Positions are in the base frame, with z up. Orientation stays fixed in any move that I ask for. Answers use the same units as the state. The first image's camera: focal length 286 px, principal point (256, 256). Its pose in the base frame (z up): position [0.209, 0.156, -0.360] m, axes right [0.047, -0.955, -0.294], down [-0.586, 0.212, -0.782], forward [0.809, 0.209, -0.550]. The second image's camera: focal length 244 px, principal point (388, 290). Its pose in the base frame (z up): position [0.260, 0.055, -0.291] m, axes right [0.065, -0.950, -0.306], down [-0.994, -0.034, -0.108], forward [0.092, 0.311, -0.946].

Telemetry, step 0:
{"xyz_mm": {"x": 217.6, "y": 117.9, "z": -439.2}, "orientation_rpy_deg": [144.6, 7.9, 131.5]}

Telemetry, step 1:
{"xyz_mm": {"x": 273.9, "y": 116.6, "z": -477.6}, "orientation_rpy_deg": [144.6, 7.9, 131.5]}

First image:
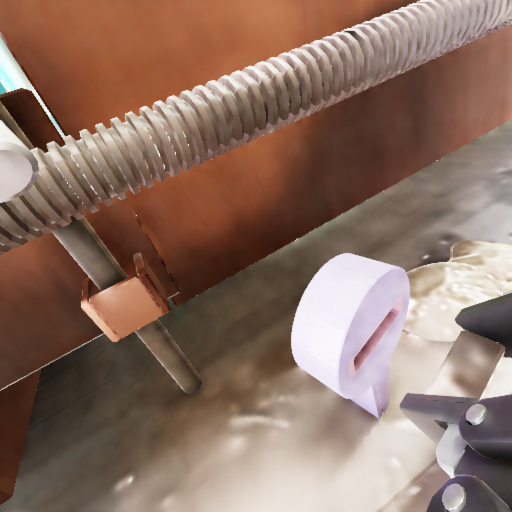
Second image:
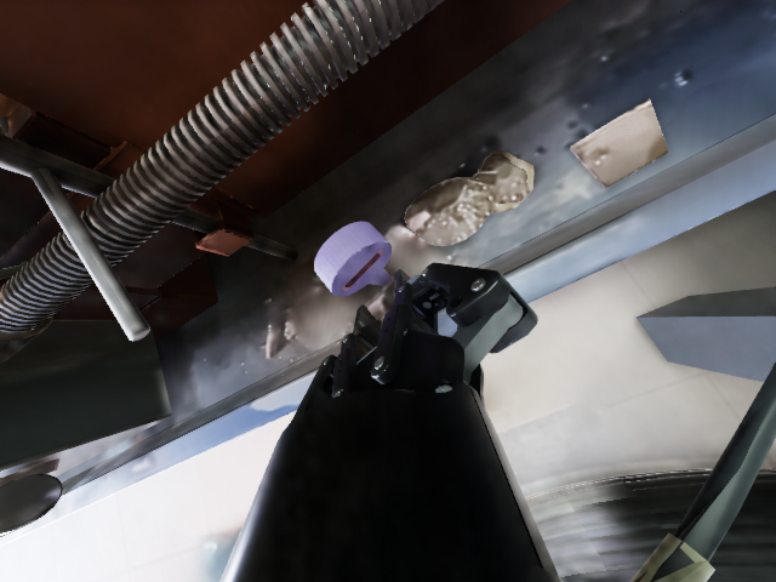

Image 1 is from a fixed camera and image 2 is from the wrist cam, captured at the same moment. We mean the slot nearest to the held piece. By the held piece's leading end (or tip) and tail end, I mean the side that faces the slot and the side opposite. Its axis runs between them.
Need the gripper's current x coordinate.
273.9 mm
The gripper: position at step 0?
{"x": 217.6, "y": 117.9, "z": -439.2}
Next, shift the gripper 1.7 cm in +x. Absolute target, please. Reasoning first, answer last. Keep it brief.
Now at {"x": 273.9, "y": 116.6, "z": -477.6}
Move by {"x": 17.0, "y": 0.0, "z": 0.0}
x: 273.9 + 17.0 = 290.9
y: 116.6 + 0.0 = 116.6
z: -477.6 + 0.0 = -477.6
So: {"x": 290.9, "y": 116.6, "z": -477.6}
